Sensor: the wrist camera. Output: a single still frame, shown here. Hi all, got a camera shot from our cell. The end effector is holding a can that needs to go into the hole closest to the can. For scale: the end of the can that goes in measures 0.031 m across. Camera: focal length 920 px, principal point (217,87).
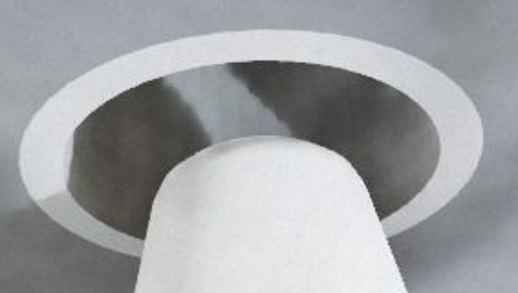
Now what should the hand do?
It's lined up and straight, so guide it straight in.
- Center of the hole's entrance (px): (250,172)
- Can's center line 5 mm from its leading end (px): (261,225)
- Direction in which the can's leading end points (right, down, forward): [-0.05, -0.83, 0.55]
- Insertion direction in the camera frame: [-0.04, -0.82, 0.57]
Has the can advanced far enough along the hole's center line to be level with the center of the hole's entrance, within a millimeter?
Yes
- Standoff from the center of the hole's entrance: 0 mm
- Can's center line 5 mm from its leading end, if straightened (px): (260,225)
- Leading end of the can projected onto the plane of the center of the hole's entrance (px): (256,169)
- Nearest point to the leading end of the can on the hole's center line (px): (251,175)
